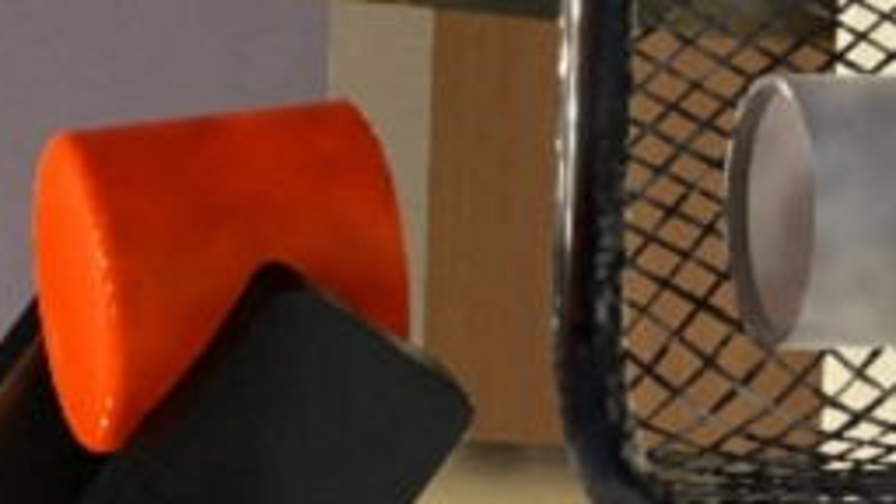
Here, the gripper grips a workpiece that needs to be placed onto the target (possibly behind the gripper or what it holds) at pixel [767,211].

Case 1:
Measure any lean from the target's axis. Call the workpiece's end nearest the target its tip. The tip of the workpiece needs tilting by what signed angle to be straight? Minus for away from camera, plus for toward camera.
+2°
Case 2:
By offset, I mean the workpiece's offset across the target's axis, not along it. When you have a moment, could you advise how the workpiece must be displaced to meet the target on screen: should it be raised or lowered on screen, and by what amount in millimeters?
Raised, 4 mm
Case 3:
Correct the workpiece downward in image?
No
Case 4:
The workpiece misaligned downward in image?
Yes
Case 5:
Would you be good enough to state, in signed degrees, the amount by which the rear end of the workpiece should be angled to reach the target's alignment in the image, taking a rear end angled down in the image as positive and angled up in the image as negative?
-6°
